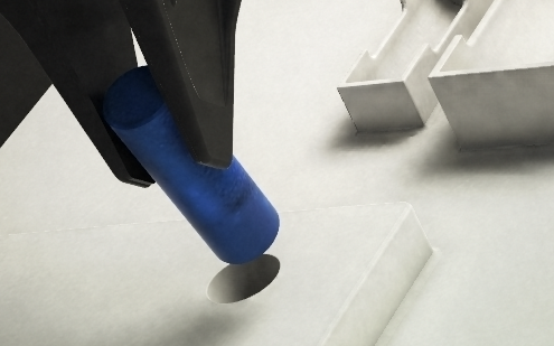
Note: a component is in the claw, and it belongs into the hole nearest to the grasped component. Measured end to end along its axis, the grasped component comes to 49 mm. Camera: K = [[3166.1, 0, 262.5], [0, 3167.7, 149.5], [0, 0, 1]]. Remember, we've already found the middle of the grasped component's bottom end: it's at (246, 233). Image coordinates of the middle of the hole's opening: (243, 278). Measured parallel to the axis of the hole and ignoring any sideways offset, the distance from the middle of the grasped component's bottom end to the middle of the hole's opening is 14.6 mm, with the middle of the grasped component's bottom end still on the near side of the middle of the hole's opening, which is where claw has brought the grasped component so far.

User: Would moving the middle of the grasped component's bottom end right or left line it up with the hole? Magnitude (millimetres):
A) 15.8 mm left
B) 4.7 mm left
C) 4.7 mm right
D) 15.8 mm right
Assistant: B

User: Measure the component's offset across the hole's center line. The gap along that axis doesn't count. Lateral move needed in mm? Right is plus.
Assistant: -4.7 mm

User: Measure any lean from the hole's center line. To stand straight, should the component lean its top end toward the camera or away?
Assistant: away

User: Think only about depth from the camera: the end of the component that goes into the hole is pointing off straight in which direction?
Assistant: Away from the camera

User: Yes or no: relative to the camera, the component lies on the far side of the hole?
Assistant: No

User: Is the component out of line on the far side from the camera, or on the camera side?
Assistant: On the camera side, 10.3 mm.

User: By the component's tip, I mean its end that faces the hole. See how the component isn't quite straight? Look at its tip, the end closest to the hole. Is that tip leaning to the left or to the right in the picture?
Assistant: Right

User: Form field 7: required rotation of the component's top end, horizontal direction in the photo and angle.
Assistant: Right, 9°

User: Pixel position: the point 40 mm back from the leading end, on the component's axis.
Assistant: (156, 121)

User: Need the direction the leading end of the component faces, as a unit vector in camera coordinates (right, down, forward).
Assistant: [0.44, 0.57, 0.70]

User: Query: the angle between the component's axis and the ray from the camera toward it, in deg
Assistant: 45 degrees

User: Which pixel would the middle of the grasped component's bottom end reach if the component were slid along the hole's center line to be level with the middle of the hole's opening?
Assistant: (273, 289)

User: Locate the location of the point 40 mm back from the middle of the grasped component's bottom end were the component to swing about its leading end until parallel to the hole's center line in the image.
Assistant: (170, 73)
